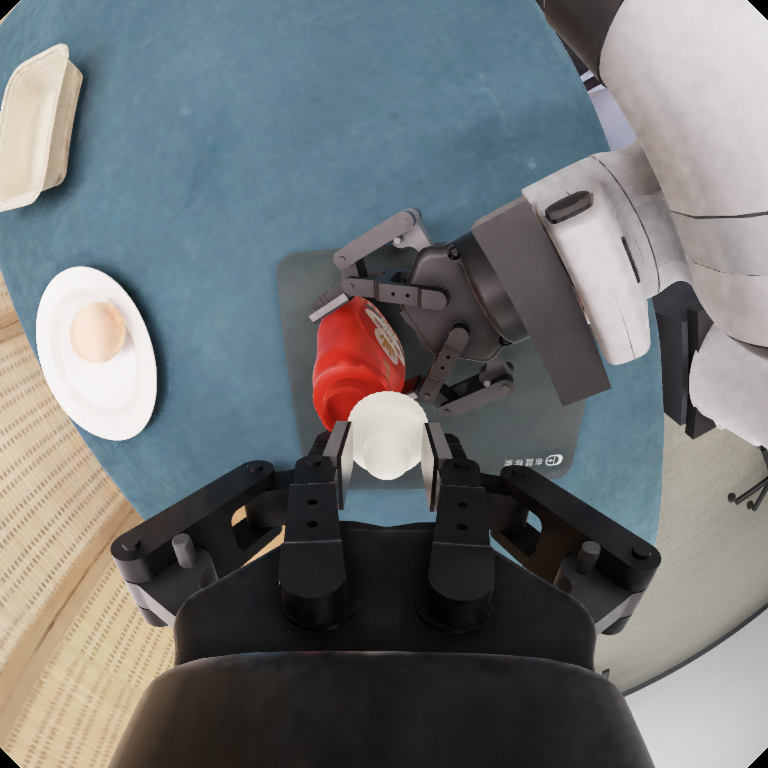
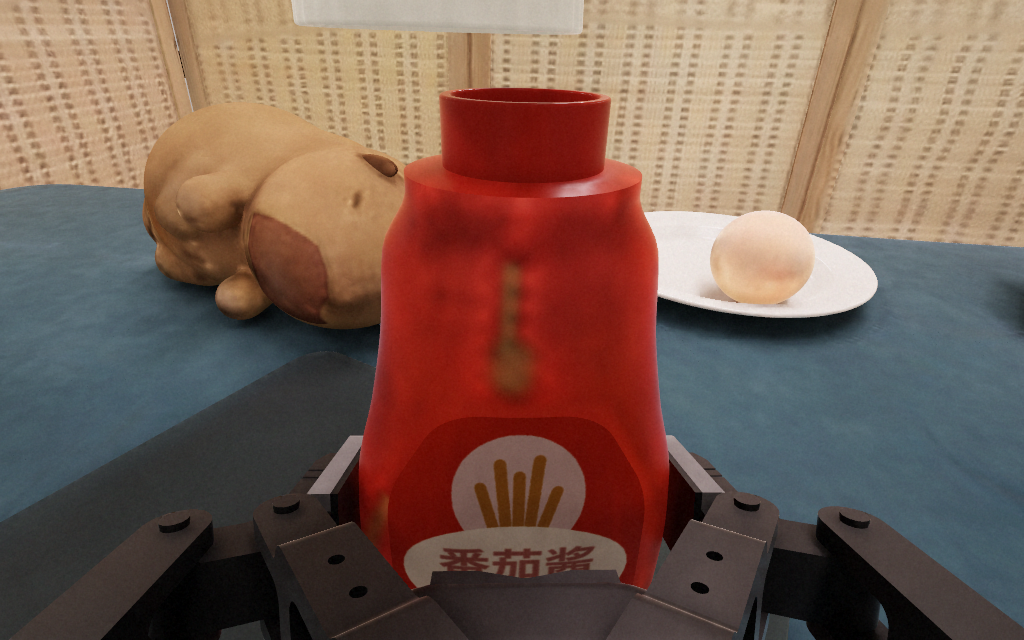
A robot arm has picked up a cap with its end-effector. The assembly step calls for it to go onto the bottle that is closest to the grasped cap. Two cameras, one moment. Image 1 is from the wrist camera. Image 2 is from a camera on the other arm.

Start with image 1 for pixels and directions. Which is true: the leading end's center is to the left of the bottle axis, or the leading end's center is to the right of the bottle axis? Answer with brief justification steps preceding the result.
Leading end at (387, 427), bottle at (349, 414)
Gap along the axis ≈ 9.2 mm
Pushed straight on, it lands at (387, 418)
Its miss has a component of 39.0 px right
Scale that way ≈ 2.0 px/mm
Offset = 39.0 / 2.0 = 19.5 mm
Answer: Right
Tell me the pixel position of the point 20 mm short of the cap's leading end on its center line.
(387, 450)
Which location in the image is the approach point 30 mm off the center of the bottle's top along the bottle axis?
(342, 447)
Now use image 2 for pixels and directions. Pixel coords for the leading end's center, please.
(443, 30)
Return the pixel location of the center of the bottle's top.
(524, 94)
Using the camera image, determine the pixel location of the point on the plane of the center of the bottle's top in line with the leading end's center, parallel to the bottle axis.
(445, 101)
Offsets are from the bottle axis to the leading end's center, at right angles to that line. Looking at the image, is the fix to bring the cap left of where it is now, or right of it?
The fix is to bring it right.
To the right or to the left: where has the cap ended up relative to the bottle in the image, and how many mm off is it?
To the left, 12.7 mm
